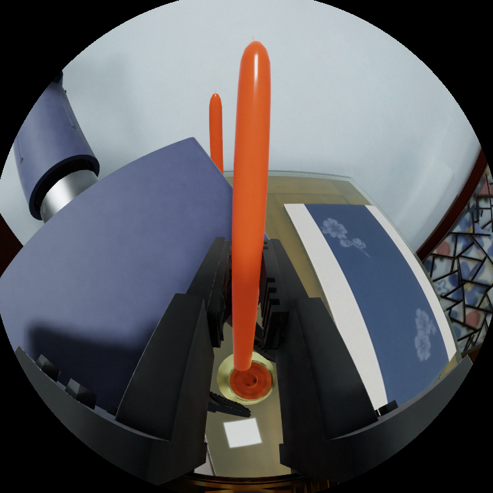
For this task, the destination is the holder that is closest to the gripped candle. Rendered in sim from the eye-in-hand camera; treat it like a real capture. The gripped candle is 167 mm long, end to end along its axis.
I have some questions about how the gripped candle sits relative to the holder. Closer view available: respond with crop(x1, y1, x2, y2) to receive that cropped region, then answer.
crop(190, 310, 310, 430)
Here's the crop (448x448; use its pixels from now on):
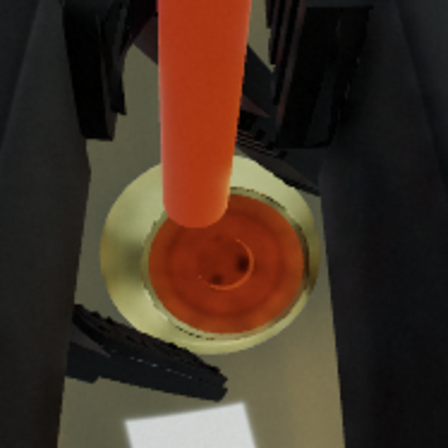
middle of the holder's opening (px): x=226, y=264
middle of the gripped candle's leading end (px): x=195, y=202
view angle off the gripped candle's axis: 27°
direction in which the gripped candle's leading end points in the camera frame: [-0.04, 0.91, 0.42]
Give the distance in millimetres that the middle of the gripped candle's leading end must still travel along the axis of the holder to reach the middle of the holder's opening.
Unclear when looking along the axis: about 19 to 34 mm. A side view would settle it.
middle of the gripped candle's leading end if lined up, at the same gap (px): x=234, y=269
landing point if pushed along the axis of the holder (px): x=192, y=206
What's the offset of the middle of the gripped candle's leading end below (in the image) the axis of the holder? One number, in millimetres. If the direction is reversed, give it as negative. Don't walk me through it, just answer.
-12.9
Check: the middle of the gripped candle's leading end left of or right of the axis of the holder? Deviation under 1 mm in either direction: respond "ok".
left
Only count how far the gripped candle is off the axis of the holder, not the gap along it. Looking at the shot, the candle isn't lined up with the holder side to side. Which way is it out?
Left
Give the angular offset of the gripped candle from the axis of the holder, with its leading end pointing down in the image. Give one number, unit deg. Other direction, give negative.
24
